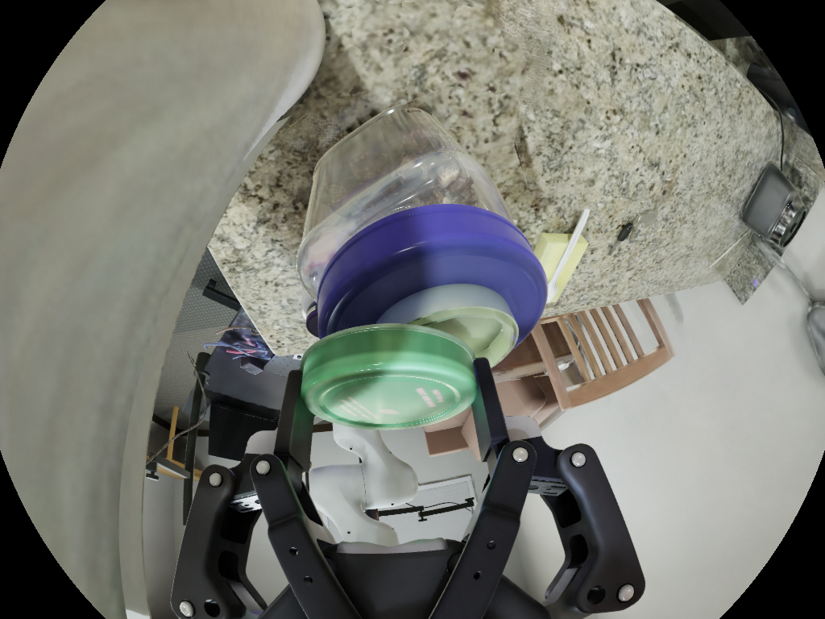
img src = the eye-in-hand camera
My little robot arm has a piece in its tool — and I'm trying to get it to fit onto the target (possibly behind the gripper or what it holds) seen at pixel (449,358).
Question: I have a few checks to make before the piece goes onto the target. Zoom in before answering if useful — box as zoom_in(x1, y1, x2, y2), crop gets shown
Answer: zoom_in(200, 130, 620, 550)
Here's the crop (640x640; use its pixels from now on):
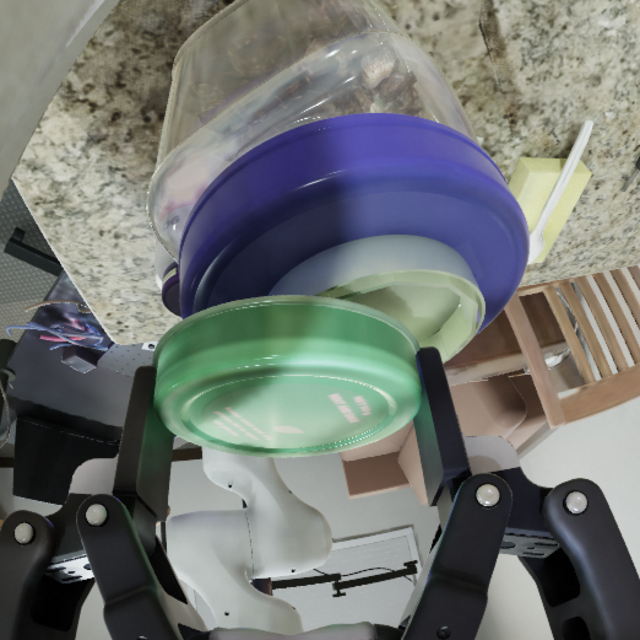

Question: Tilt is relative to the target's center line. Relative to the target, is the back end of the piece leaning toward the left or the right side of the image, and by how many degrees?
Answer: Toward the left side, 6 degrees

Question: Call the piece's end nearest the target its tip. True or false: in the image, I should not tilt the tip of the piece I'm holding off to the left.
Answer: False

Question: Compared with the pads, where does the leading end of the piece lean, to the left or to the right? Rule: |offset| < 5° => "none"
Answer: none

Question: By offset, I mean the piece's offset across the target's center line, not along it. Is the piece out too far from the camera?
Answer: No

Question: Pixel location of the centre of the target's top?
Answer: (379, 347)

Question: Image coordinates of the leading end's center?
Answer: (287, 372)

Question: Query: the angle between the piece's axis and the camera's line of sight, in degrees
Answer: 63

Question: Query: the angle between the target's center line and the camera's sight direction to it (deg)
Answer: 62

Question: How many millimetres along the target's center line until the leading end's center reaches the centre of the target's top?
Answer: 5.8 mm

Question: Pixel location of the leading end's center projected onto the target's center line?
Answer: (384, 365)

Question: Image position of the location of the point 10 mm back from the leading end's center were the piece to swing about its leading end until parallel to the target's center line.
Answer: (292, 405)

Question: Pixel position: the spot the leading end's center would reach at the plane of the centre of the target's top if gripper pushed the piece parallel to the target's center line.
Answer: (284, 354)
